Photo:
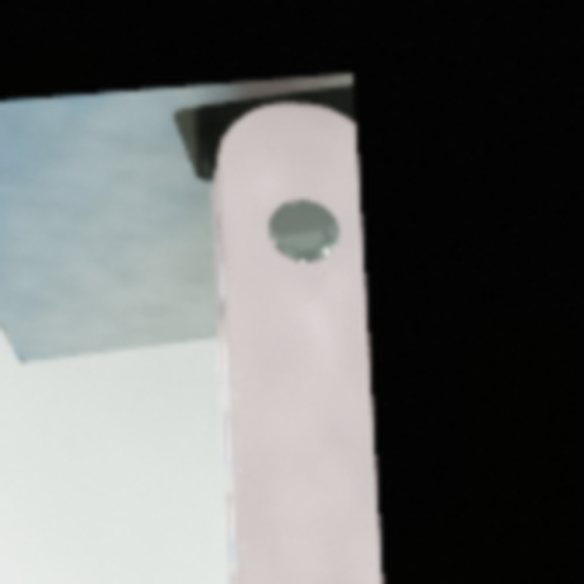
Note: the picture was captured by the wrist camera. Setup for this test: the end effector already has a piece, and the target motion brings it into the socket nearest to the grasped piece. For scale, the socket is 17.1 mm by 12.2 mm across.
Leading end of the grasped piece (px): [290, 123]
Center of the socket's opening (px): [288, 133]
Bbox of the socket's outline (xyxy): [169, 79, 400, 183]
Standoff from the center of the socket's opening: 0.3 mm
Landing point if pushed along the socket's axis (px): [289, 120]
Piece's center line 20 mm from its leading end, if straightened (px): [306, 346]

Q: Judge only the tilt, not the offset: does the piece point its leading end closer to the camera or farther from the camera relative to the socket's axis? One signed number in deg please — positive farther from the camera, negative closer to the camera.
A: 0

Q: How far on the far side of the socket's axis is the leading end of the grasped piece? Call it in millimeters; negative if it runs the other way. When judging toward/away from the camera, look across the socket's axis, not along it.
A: -2.0

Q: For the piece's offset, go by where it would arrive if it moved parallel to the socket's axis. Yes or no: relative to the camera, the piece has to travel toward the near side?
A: No

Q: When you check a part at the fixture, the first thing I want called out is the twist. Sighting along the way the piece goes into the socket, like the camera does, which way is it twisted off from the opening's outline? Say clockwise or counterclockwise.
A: clockwise

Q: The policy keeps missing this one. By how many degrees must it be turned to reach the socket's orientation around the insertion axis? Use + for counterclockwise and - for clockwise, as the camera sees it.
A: 16°

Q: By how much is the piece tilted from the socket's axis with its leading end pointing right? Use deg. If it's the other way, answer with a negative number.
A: +1

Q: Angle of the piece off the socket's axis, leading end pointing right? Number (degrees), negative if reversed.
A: +1

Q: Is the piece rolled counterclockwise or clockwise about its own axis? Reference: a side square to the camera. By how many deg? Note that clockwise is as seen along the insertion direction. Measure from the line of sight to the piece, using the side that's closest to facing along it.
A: 9° clockwise
